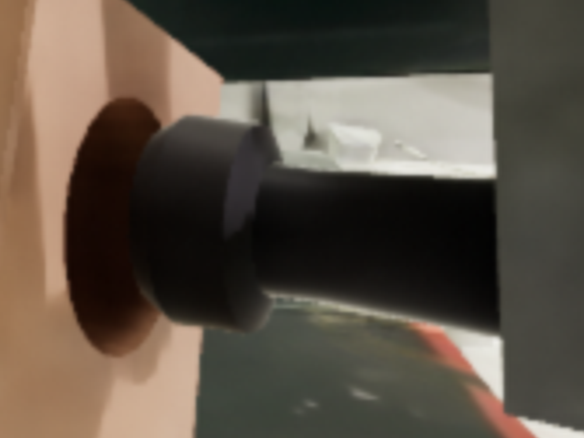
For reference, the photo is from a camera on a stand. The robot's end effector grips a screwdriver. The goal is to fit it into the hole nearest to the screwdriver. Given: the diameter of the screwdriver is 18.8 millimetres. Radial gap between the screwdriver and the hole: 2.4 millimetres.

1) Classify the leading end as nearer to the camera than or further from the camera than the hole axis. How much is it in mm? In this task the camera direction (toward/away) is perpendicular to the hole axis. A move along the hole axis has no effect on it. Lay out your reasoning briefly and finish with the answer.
Leading end at [164, 214], hole at [127, 224]
Gap along the axis ≈ 2.6 mm
Pushed straight in, it lands at [138, 212]
Its miss has a component of 9.8 px further from the camera
Scale that way ≈ 4.69 px/mm
Offset = 9.8 / 4.69 = 2.1 mm
Final answer: 2.1 mm further

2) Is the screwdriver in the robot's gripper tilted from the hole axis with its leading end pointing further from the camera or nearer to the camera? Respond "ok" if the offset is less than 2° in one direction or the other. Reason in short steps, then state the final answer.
If it were straight, the screwdriver would be seen about 67° from end-on
It's seen about 68° from end-on
Its back end leans 68 - 67 = 1° further from the camera, so its leading end points nearer to the camera
Final answer: ok

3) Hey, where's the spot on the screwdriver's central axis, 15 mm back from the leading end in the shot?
[346, 238]

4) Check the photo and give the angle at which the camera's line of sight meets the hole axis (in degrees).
65

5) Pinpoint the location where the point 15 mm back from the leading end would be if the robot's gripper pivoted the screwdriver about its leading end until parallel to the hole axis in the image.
[345, 233]

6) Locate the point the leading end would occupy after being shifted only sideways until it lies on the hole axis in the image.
[154, 227]
